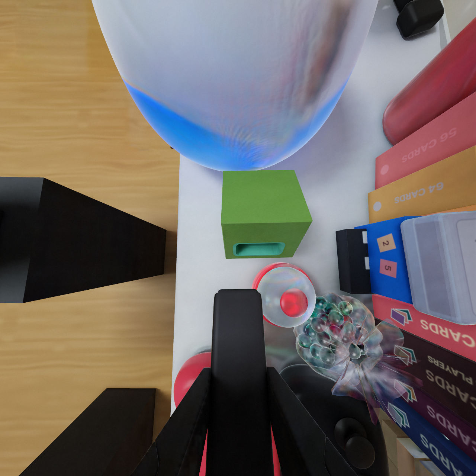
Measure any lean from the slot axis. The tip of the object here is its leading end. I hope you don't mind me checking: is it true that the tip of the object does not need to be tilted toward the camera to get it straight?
Yes
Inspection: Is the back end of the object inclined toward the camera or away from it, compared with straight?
The back end is inclined 8° away from the camera.
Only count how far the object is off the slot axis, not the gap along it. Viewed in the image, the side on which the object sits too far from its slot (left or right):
Left
